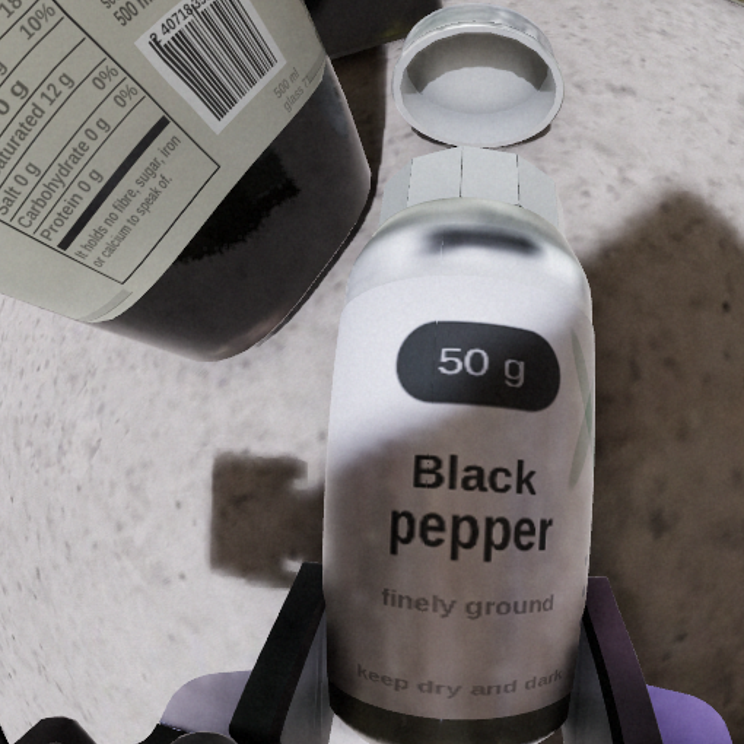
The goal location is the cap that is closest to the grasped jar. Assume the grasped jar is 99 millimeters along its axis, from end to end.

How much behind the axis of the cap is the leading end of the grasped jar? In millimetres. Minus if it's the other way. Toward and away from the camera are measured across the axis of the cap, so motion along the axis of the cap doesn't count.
2.1

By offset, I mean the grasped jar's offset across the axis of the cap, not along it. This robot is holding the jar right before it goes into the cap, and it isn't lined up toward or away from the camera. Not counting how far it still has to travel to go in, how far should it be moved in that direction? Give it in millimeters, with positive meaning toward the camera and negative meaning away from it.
+2.1 mm

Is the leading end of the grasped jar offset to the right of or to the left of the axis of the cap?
Left

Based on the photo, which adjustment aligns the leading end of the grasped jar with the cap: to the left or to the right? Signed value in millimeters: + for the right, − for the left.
1.9

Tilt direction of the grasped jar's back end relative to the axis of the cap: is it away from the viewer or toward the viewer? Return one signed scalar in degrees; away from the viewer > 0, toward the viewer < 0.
0

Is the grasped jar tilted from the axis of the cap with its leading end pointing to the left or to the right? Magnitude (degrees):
1° right
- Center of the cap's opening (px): (478, 92)
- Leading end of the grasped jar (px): (472, 208)
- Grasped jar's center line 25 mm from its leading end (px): (468, 315)
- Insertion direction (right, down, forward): [0.03, -0.99, 0.14]
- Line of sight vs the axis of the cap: 37°
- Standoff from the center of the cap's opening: 38.5 mm
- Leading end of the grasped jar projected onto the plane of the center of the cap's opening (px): (470, 98)
